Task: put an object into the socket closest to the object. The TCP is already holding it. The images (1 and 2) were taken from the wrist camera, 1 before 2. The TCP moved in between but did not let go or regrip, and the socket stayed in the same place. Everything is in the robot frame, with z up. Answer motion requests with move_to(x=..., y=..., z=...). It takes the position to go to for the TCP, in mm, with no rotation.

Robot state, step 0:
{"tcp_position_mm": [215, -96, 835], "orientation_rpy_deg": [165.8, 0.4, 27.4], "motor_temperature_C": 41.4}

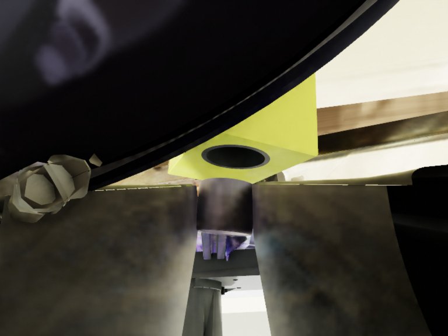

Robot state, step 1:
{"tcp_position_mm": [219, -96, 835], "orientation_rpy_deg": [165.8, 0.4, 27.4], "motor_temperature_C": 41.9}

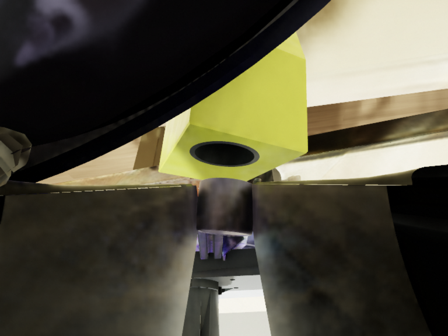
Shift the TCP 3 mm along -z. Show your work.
Now at [219, -96, 835]
Move by [0, 0, -3]
x: 219 + 0 = 219
y: -96 + 0 = -96
z: 835 - 3 = 832
Final answer: move_to(x=219, y=-96, z=832)
